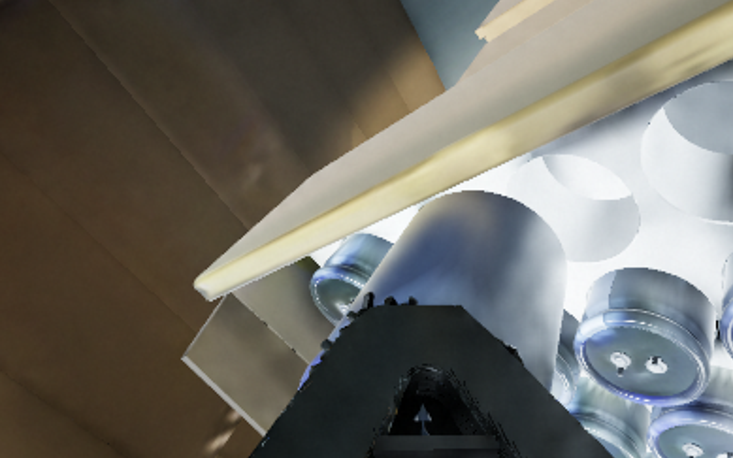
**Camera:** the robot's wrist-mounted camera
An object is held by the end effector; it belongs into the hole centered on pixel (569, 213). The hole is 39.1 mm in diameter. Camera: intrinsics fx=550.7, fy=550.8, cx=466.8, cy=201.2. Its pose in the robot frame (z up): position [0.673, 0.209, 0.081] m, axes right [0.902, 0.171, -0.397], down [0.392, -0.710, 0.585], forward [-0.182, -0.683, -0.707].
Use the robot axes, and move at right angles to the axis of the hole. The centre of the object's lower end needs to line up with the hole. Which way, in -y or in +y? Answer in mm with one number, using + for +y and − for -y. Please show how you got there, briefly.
Move right ≈ 13.7 mm, along [1.00, -0.07, 0.00]
Move away from the camera ≈ 11.6 mm, along [-0.07, -1.00, 0.00]
y: 13.7 × -0.07 + 11.6 × -1.0 = -12.6 mm
Answer: -12.6
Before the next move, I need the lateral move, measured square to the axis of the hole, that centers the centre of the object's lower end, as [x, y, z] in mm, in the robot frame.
[12.8, -12.6, 0.0]
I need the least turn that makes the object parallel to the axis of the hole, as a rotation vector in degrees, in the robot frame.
[14, -7, 0]
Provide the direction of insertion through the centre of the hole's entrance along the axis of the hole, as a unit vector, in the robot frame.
[0.00, 0.00, -1.00]
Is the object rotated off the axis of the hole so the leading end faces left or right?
left
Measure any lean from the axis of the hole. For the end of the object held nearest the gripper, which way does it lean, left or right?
right
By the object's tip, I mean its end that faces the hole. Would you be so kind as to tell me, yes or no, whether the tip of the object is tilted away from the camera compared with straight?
Yes
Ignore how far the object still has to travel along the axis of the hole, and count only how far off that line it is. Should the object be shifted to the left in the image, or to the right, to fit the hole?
It should be shifted to the right.
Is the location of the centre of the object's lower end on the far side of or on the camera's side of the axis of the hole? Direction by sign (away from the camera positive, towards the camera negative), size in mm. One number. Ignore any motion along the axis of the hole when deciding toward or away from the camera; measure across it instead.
-11.6
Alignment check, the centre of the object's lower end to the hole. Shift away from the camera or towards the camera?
away
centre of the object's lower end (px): (483, 264)
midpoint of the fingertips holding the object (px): (397, 402)
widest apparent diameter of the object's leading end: 169 px
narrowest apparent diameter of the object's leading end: 139 px
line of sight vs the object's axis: 35°
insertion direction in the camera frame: [0.40, -0.58, 0.71]
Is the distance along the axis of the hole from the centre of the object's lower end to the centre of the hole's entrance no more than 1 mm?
no
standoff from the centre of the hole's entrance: 42.4 mm
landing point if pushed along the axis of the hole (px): (539, 163)
